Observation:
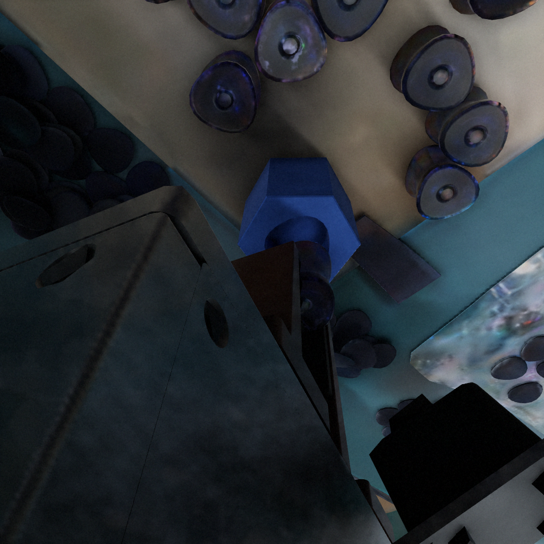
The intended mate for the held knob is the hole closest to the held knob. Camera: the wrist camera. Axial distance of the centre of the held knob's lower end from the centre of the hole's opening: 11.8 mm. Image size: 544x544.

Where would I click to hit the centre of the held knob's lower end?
(299, 267)

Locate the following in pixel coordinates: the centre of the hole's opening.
(298, 245)

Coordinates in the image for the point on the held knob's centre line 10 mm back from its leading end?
(300, 285)

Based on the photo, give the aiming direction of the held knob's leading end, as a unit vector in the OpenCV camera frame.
[0.04, -0.60, 0.80]

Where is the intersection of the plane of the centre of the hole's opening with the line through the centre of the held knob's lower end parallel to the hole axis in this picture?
(299, 249)

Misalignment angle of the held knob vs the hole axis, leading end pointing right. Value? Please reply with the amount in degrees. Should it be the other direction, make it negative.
0.2

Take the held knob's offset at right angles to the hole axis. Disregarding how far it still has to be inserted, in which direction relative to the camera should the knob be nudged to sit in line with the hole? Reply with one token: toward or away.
toward
